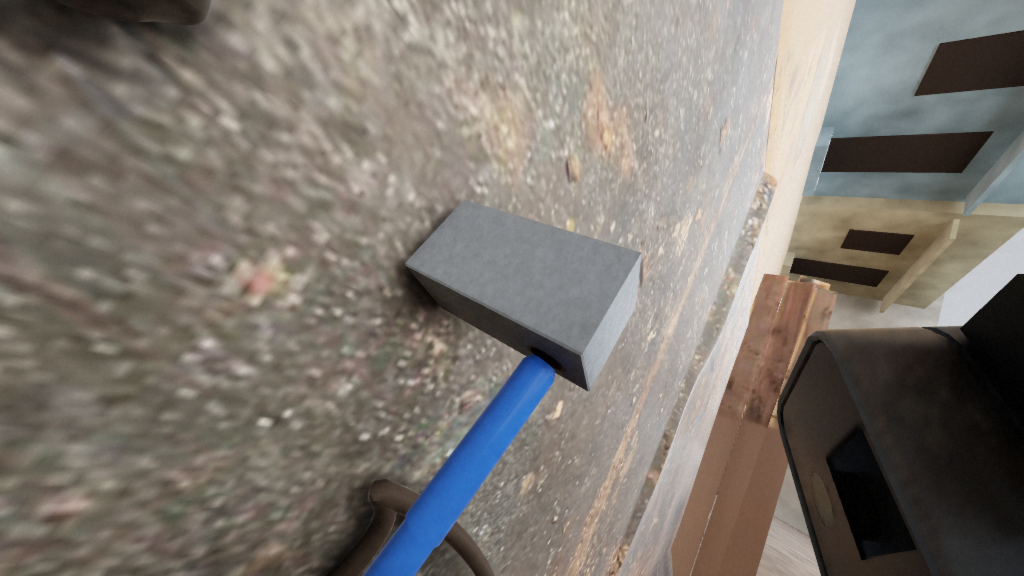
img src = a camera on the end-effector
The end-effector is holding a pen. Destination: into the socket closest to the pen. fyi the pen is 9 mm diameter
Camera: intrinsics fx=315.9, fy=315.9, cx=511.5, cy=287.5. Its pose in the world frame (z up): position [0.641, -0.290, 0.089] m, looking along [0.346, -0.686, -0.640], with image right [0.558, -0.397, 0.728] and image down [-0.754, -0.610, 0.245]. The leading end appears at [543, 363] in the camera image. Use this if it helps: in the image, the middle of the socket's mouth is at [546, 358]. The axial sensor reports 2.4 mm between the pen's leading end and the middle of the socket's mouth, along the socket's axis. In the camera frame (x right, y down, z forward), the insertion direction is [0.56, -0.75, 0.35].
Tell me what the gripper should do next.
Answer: Swing the pen's tail end 4 deg right, pivoting on its leading end. Move the pen 4.3 mm away from the camera. Then push it straight in.
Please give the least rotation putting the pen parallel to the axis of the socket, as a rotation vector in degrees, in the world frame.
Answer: [0, 4, 0]
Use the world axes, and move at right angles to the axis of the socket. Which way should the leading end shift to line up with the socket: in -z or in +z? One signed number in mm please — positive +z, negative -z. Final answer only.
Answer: -2.1
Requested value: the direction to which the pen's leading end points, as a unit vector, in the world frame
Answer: [1.00, -0.01, 0.07]
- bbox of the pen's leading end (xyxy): [529, 352, 557, 374]
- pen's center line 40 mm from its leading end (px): [430, 518]
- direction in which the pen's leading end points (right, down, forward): [0.61, -0.73, 0.30]
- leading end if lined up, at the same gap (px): [541, 366]
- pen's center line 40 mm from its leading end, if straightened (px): [438, 529]
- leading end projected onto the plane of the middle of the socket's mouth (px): [548, 355]
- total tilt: 4 deg
